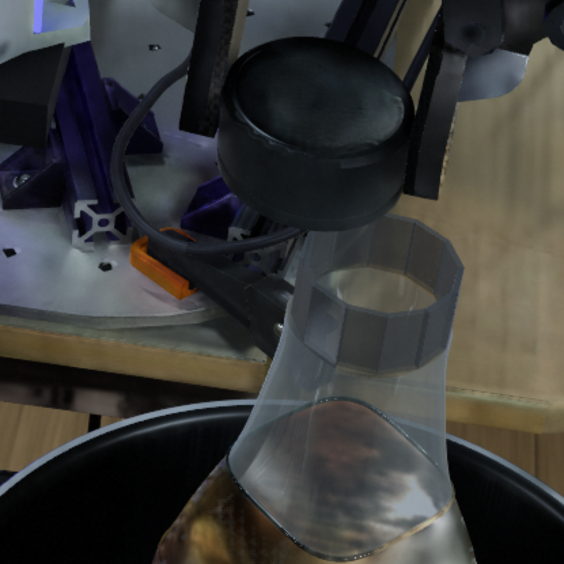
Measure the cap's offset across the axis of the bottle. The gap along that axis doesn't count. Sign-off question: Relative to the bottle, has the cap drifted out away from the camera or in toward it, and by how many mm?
Out away from the camera, 5 mm
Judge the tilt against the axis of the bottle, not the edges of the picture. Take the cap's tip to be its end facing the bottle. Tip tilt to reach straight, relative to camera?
4.3° toward the camera.
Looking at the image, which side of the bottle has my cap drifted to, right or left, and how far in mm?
Left, 18 mm
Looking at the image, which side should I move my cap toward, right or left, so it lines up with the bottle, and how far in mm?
Right, 18 mm
